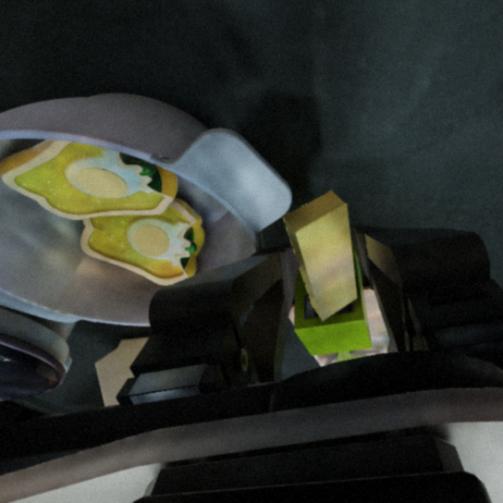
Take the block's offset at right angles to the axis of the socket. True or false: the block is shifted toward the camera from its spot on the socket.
True
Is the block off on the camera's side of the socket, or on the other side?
the camera's side
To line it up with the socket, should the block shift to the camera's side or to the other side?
the other side
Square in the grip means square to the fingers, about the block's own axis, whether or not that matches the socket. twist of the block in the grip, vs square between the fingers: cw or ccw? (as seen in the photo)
ccw
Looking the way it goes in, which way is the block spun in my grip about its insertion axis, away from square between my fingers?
Counterclockwise
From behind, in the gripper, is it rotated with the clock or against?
against
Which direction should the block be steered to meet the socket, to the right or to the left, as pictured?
It should be steered to the left.
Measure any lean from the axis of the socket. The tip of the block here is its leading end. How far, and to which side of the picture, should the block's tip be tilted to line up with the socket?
5° to the right
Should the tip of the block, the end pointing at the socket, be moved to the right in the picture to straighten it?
Yes
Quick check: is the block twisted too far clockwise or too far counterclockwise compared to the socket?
counterclockwise
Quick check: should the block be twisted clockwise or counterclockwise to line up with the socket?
clockwise
